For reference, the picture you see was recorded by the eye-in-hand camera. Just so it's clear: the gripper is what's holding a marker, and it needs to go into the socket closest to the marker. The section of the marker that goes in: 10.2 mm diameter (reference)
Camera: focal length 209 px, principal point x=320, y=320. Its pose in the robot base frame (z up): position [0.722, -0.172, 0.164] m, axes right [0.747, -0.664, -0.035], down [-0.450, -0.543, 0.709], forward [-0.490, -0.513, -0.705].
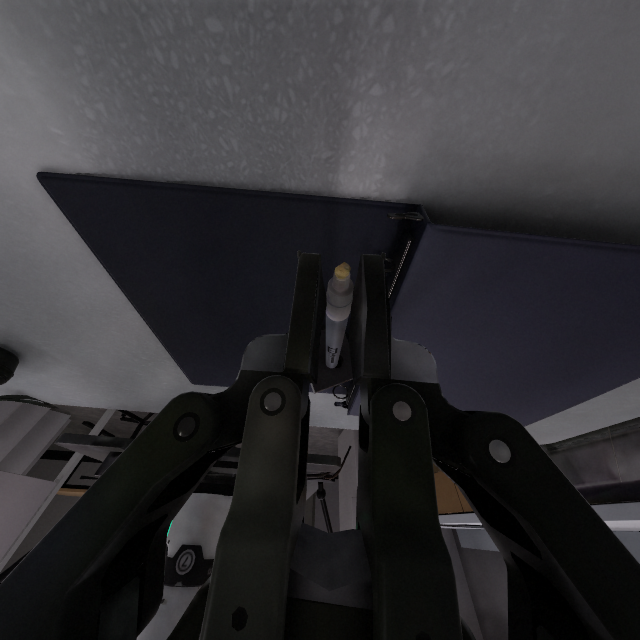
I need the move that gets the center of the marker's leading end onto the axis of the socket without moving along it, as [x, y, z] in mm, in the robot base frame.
[3.7, -2.7, -1.9]
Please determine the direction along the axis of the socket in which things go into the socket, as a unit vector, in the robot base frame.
[-0.67, -0.64, -0.39]
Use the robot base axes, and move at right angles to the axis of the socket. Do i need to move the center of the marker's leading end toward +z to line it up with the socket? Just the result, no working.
no
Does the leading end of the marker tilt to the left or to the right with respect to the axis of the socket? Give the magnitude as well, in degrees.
5° right
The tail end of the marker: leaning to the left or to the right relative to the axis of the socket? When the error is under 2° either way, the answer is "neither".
left
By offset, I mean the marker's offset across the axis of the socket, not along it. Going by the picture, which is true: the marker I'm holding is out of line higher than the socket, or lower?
lower
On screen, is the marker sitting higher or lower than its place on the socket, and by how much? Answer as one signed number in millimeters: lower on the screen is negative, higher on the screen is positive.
-2 mm
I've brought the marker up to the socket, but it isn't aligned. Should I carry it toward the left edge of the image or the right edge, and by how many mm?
The right edge, 5 mm
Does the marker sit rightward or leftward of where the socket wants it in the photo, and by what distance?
Leftward, 5 mm
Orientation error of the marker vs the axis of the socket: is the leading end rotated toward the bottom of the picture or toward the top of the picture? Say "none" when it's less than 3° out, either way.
none
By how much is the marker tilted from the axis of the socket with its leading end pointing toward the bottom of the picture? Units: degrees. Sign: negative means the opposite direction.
+2
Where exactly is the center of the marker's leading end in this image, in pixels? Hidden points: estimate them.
x=331, y=362
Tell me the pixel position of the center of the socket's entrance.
x=336, y=360
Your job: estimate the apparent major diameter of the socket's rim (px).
14
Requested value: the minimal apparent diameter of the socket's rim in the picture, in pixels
14
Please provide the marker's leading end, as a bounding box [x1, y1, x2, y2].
[325, 356, 337, 368]
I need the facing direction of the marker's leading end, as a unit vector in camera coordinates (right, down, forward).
[0.02, 0.41, 0.91]
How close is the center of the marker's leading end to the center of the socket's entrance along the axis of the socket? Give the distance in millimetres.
Hard to tell from nearly end-on: roughly 0 to 9 mm. A side view would settle it.
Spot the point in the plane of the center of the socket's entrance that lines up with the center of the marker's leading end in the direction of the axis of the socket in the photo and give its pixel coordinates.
x=331, y=362
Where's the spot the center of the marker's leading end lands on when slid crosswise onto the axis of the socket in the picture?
x=336, y=360
